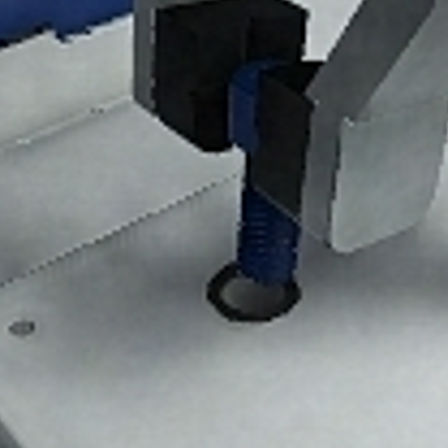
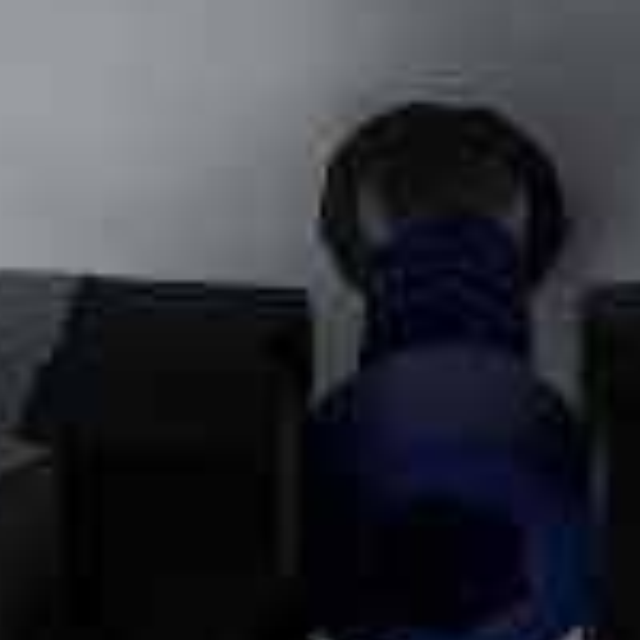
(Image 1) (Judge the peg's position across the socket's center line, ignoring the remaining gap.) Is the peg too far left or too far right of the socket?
right
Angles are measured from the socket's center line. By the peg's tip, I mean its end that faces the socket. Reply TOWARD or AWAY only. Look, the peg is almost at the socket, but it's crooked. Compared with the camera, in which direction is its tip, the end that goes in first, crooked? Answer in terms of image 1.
TOWARD
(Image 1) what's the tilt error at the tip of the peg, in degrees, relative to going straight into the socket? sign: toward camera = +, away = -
+5°
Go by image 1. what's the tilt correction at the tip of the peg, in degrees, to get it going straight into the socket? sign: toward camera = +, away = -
-5°
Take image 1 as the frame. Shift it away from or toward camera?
Toward
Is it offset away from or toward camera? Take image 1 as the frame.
Away
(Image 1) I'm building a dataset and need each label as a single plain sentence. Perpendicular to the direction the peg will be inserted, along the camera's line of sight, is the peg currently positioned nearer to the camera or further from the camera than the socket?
It is positioned further from the camera.
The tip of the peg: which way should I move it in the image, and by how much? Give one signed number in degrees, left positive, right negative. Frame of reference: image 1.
-5°
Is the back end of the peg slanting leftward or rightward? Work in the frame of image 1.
It slants rightward.
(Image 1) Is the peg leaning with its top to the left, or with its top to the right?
Top to the right
